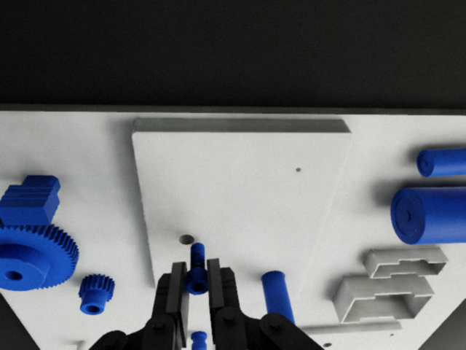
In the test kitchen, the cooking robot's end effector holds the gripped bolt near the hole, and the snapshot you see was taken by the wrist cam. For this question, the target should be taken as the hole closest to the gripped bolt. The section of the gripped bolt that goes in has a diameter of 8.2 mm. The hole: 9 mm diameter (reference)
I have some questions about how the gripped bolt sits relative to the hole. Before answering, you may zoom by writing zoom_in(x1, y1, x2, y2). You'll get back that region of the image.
zoom_in(140, 200, 240, 300)
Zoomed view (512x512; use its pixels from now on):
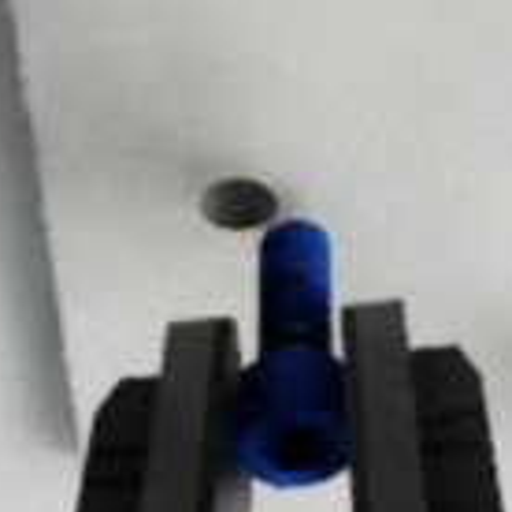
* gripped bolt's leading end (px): (294, 244)
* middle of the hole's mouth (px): (238, 205)
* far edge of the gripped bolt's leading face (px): (293, 269)
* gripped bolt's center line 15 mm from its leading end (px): (295, 347)
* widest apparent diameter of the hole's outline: 77 px
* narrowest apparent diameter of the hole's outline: 50 px
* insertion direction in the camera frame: [-0.09, -0.64, 0.77]
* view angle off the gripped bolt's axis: 47°
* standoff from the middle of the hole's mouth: 4.3 mm
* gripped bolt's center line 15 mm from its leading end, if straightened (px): (294, 355)
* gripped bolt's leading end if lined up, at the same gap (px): (237, 235)
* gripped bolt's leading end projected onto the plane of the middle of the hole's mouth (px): (293, 215)
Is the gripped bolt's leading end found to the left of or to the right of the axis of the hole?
right
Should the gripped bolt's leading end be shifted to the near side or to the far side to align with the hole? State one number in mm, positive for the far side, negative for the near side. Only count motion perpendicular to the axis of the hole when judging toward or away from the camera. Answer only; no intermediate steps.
-1.8
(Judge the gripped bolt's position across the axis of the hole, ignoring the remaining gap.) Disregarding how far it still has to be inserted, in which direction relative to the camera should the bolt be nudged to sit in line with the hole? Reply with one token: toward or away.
toward
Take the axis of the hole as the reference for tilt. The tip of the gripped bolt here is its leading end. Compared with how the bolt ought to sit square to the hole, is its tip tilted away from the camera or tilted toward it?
Away from the camera
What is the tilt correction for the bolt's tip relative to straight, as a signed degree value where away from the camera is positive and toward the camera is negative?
-5°
